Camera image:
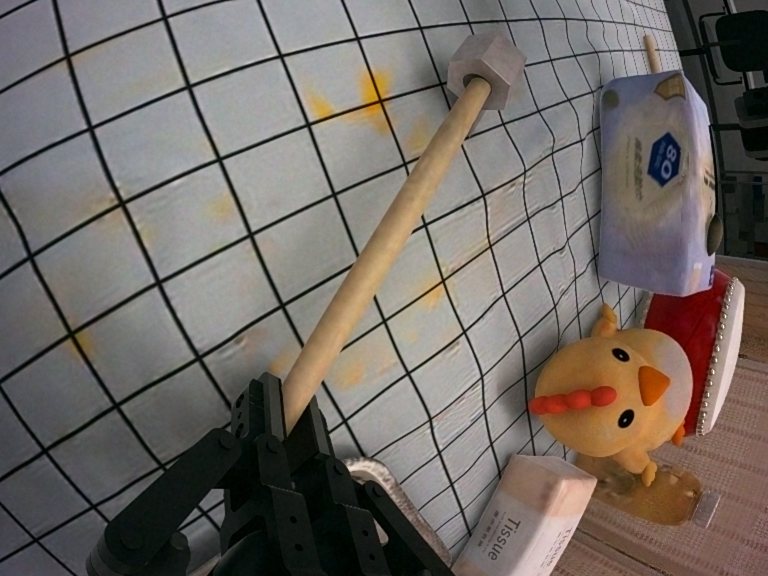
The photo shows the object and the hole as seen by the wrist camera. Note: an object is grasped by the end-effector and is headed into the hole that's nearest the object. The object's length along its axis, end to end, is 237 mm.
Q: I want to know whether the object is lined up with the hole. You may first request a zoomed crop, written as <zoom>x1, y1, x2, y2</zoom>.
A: <zoom>430, 60, 530, 160</zoom>
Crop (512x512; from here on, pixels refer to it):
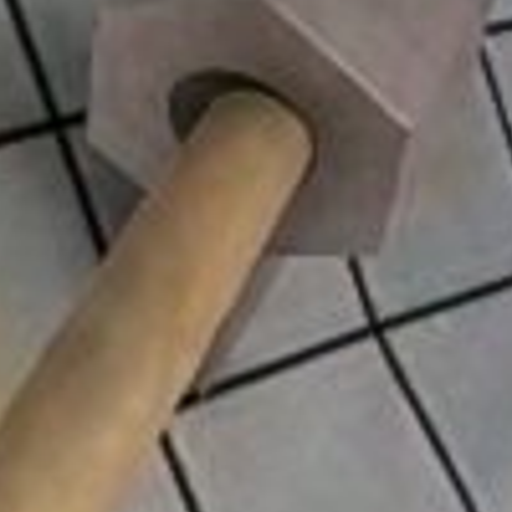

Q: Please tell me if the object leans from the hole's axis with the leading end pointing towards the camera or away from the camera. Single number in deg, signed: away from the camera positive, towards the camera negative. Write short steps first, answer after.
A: Leading end at (263, 127)
30 mm back along its center line: (146, 313)
If it were straight, that would be at (146, 307)
The difference has a component of 5.1 px away from the camera
At about 6.1 px/mm, that's 5.1 / 6.1 = 0.8 mm
Its back end leans asin(0.8 / 30) = 2° that way, so its leading end points towards the camera
So: -2

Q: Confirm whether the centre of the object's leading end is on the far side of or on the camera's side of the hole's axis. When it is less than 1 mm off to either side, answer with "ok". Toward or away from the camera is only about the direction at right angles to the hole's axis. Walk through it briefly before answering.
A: Leading end at (263, 127), hole at (240, 133)
Gap along the axis ≈ 0.1 mm
Pushed straight in, it lands at (264, 126)
Its miss has a component of 18.9 px towards the camera
Scale that way ≈ 6.25 px/mm
Offset = 18.9 / 6.25 = 3.0 mm
So: Camera's side
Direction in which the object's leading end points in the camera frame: [0.50, -0.85, 0.18]
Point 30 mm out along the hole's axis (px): (122, 312)
